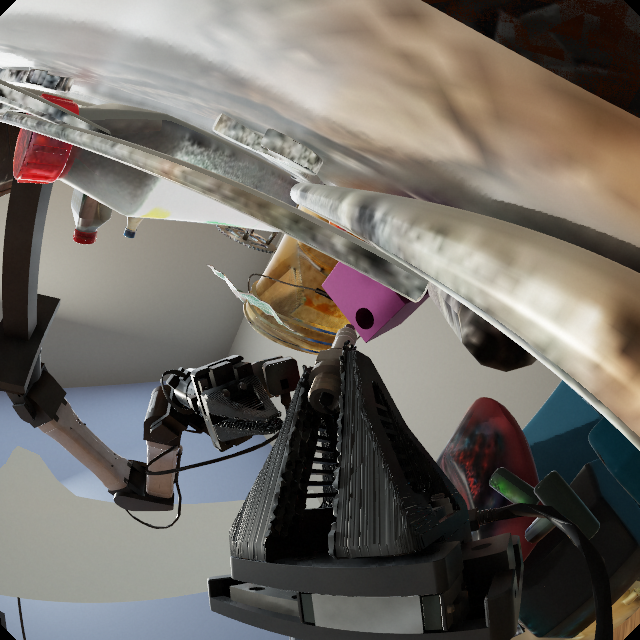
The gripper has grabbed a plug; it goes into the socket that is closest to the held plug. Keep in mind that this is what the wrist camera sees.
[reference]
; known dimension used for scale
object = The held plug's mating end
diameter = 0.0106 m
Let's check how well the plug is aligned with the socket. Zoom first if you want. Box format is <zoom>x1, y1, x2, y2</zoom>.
<zoom>240, 260, 380, 400</zoom>
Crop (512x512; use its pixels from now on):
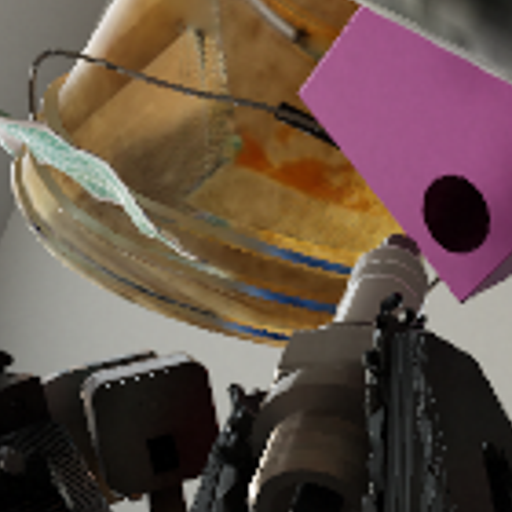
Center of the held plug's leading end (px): [400, 250]
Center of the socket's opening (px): [455, 214]
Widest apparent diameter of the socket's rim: 82 px
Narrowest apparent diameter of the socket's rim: 64 px
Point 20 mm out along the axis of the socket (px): [370, 250]
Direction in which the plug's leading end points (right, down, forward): [0.23, -0.45, 0.86]
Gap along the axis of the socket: 10.7 mm
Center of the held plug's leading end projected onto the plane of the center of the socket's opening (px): [443, 230]
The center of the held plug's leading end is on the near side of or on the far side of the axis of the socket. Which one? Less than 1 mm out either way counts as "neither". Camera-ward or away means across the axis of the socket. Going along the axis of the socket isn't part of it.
Far side
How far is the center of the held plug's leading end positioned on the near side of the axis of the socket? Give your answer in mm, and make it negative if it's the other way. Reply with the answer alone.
-3.3
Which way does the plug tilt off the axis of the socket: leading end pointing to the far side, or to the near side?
Far side
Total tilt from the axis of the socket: 29.8°
